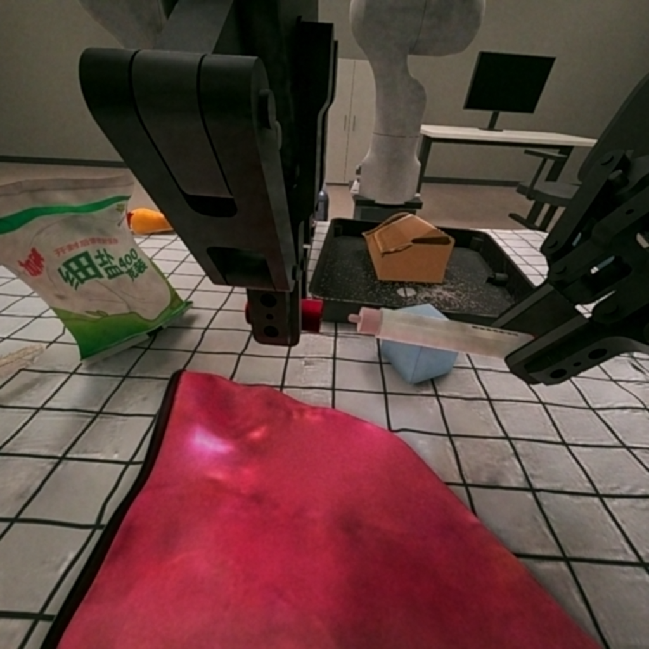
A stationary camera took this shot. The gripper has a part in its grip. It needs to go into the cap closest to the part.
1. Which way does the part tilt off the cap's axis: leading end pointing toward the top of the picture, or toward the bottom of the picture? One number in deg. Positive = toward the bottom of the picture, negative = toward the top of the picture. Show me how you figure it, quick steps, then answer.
Leading end at (348, 317)
50 mm back along its center line: (445, 334)
If it were straight, that would be at (449, 326)
The difference has a component of 8.2 px toward the bottom of the picture
At about 2.0 px/mm, that's 8.2 / 2.0 = 4.1 mm
Its tail end leans asin(4.1 / 50) = 5° that way, so its leading end points toward the top of the picture
So: -5

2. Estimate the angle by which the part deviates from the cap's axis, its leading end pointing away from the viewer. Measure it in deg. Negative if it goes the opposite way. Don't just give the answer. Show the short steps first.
If it were straight, the part would be seen about 93° from end-on
It's seen about 97° from end-on
Its tail end leans 97 - 93 = 4° away from the viewer, so its leading end points toward the viewer
So: -4
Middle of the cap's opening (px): (321, 316)
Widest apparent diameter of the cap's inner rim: 28 px
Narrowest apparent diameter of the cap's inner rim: 1 px
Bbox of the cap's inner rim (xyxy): [319, 303, 322, 330]
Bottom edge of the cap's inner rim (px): (319, 330)
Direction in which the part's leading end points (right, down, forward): [-0.98, -0.17, -0.05]
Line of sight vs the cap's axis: 88 deg
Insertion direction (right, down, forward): [-1.00, -0.09, 0.03]
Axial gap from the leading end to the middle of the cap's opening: 13.4 mm
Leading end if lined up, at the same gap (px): (348, 319)
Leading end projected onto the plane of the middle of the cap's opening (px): (321, 314)
